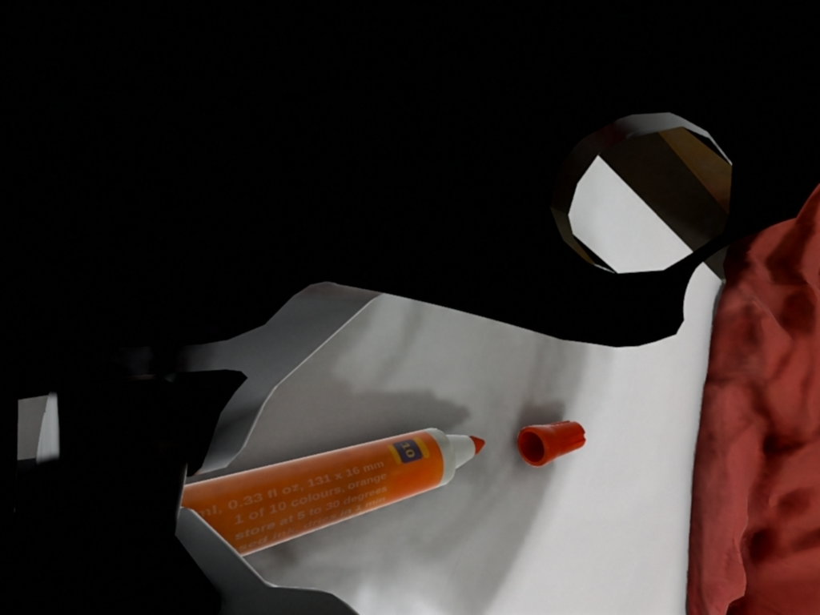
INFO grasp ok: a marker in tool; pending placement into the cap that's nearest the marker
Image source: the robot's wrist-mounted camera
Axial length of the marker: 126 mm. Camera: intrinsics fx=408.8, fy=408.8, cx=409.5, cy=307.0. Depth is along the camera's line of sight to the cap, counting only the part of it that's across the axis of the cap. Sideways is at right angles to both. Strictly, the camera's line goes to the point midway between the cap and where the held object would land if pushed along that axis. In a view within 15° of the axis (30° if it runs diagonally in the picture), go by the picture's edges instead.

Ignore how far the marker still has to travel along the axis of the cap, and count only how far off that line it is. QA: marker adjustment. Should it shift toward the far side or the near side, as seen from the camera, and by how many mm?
Far side, 5.4 mm
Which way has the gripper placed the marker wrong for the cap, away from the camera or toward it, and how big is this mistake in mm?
Toward the camera, 5.4 mm.
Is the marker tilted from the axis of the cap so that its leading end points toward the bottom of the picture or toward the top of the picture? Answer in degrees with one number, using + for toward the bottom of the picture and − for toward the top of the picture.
-1
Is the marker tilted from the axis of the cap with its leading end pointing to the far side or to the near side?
far side
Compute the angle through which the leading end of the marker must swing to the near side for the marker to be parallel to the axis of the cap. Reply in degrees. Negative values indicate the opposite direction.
4
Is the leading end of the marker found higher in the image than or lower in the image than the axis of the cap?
higher
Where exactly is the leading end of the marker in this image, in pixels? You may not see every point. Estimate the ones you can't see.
(484, 442)
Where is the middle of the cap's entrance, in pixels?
(531, 446)
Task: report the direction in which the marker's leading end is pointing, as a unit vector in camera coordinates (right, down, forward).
[0.77, 0.02, 0.64]
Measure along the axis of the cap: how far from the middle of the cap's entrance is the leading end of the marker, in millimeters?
27.8 mm
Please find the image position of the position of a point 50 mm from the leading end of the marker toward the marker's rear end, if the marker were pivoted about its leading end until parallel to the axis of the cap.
(350, 477)
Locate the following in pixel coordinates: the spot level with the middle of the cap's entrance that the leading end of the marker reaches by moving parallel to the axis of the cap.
(536, 428)
